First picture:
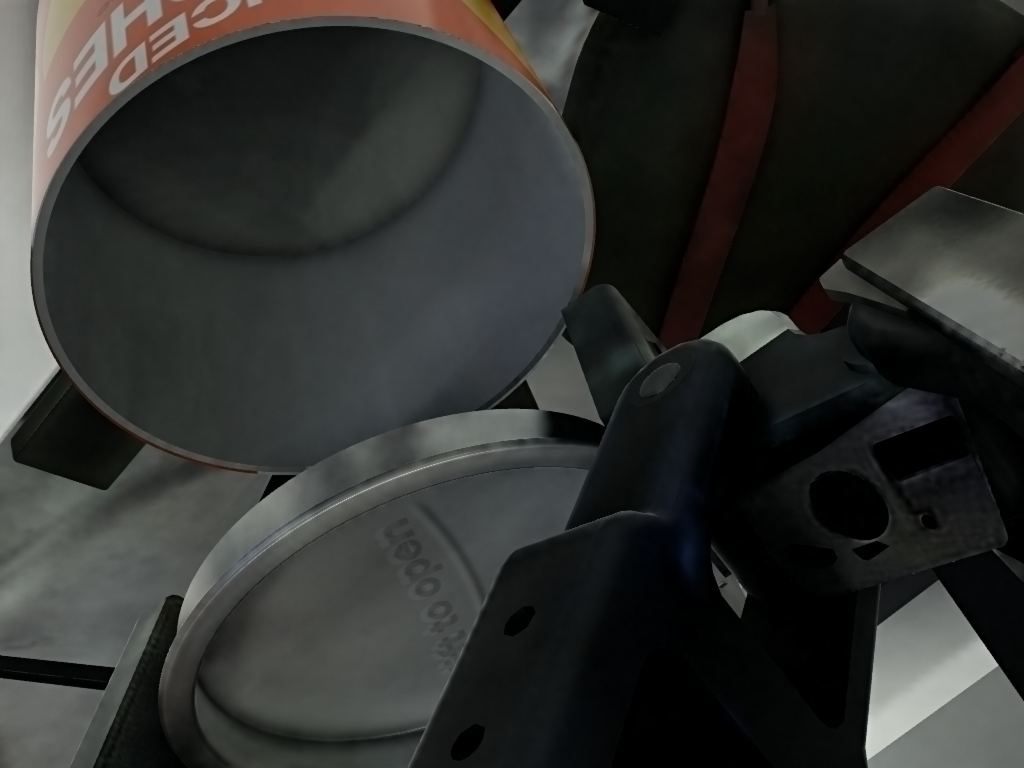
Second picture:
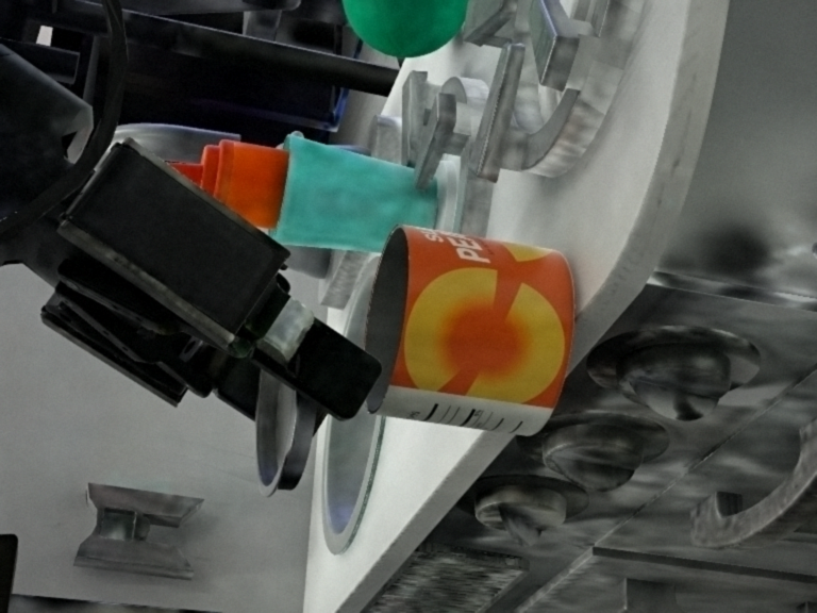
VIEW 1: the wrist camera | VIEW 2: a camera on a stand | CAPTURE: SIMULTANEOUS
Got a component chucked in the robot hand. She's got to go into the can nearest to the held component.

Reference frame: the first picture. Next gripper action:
Swing the component's rear end 4° left, pivoting on its leading end. Shift the component 1.7 mm left and 31.3 mm to the near side. Then slide it straight in.
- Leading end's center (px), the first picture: (435, 593)
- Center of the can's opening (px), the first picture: (331, 278)
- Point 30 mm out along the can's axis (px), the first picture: (381, 463)
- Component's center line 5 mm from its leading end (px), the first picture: (447, 626)
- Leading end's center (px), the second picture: (298, 399)
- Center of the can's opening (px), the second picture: (385, 319)
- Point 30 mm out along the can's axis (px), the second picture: (297, 304)
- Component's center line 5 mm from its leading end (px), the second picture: (283, 397)
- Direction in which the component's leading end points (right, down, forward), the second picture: [0.96, 0.11, 0.27]
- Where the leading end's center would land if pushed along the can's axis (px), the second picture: (368, 409)
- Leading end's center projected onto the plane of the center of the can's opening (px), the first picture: (394, 452)
